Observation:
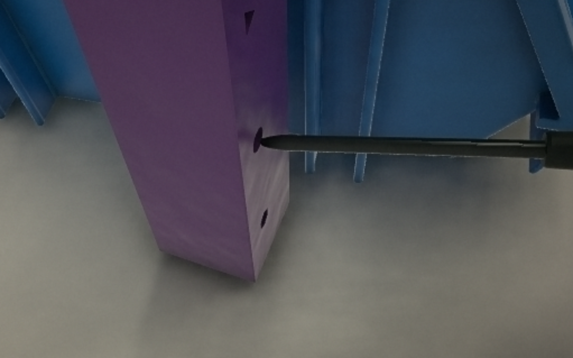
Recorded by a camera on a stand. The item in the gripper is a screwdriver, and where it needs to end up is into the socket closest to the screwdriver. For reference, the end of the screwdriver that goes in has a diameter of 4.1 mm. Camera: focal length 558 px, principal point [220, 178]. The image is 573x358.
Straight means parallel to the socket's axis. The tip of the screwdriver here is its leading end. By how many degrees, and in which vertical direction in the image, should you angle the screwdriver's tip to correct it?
12° up

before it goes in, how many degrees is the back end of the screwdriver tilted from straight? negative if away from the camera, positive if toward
+2°

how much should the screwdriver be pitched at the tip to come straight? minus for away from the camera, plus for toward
+2°
